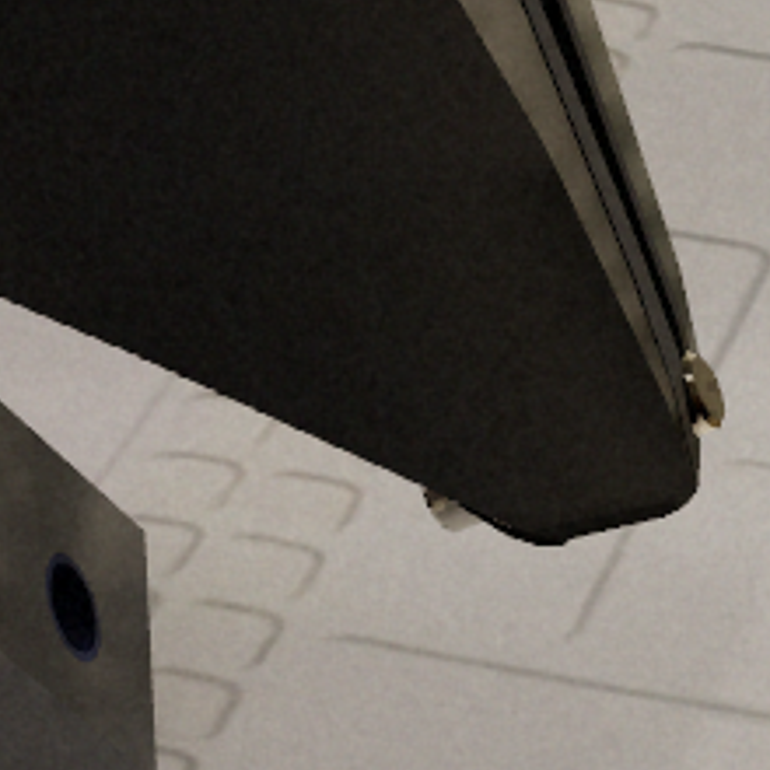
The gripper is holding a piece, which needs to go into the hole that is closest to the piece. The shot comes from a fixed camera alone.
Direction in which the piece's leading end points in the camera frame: [-0.88, 0.36, 0.32]
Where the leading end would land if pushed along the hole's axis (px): [72, 610]
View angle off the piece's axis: 68 degrees

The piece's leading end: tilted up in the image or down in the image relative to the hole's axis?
Down

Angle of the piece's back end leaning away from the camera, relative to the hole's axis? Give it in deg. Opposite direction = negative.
-2

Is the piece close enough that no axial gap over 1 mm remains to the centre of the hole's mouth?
No
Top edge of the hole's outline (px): [59, 562]
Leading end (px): [437, 497]
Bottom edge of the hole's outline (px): [87, 652]

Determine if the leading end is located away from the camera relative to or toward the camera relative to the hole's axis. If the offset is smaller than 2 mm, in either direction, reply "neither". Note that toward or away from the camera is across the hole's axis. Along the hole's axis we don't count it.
neither
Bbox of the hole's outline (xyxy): [50, 562, 96, 652]
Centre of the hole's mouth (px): [73, 607]
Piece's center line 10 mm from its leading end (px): [575, 441]
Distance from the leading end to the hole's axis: 0.3 mm
